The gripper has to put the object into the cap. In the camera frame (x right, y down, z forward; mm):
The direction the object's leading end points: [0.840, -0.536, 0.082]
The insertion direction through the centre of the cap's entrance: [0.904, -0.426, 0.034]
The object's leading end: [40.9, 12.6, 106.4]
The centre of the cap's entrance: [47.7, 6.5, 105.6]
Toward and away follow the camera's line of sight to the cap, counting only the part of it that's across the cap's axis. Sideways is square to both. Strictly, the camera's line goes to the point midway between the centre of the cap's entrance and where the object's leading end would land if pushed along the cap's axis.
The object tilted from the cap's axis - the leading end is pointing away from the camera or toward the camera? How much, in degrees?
away, 1°
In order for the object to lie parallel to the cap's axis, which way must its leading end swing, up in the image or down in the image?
down
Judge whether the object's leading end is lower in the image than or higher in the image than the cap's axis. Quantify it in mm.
lower, 2.3 mm
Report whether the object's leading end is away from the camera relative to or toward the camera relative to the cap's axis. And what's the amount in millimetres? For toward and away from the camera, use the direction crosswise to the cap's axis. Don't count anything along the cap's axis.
away, 1.8 mm
